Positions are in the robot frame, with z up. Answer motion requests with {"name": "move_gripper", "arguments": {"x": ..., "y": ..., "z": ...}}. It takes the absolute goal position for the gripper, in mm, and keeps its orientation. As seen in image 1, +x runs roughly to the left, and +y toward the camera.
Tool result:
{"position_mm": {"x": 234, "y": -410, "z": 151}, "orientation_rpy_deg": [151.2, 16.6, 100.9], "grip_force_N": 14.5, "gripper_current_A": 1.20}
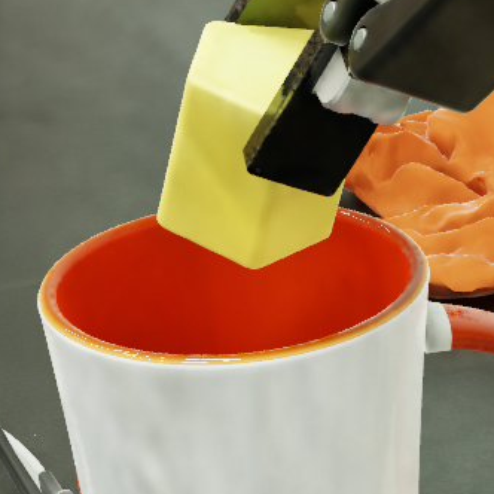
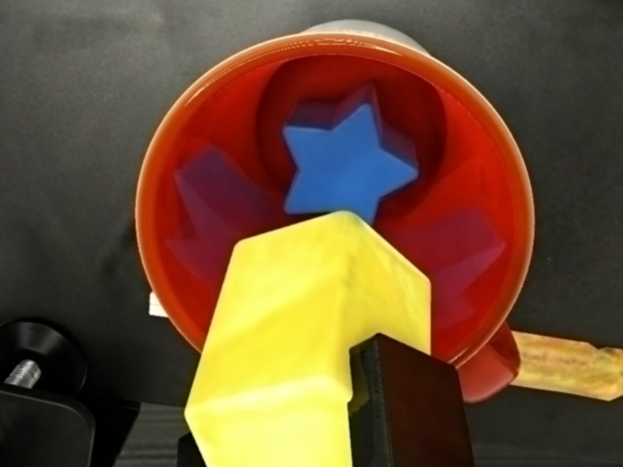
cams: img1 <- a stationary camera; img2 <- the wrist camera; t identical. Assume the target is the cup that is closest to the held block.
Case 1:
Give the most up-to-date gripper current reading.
1.20 A
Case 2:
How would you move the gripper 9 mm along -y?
{"name": "move_gripper", "arguments": {"x": 234, "y": -419, "z": 151}}
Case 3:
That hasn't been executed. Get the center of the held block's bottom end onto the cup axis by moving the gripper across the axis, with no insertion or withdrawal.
{"name": "move_gripper", "arguments": {"x": 237, "y": -412, "z": 151}}
